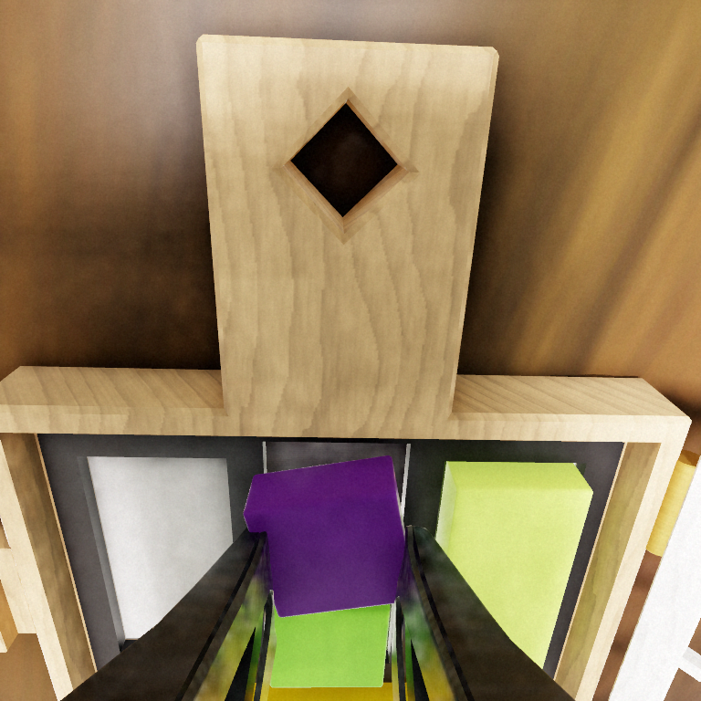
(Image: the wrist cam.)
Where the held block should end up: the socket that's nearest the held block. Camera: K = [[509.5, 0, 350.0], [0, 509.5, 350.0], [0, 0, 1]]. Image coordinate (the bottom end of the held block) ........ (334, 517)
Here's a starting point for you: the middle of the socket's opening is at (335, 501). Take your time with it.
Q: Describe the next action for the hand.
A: Twist the held block 12 degrees clockwise, as seen from its tail end. Then slide it straight in.
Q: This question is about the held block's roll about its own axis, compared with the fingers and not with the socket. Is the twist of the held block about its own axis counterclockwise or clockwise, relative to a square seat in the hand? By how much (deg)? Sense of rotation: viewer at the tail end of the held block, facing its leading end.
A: 12 degrees counterclockwise
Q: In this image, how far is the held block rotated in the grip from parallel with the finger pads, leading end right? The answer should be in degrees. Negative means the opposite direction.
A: 0
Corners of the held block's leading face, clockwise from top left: (252, 473), (391, 453), (409, 557), (284, 573)
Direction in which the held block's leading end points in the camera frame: [0.00, -0.42, 0.91]
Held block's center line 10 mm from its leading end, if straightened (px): (334, 555)
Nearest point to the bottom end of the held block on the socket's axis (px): (335, 517)
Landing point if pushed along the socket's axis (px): (334, 501)
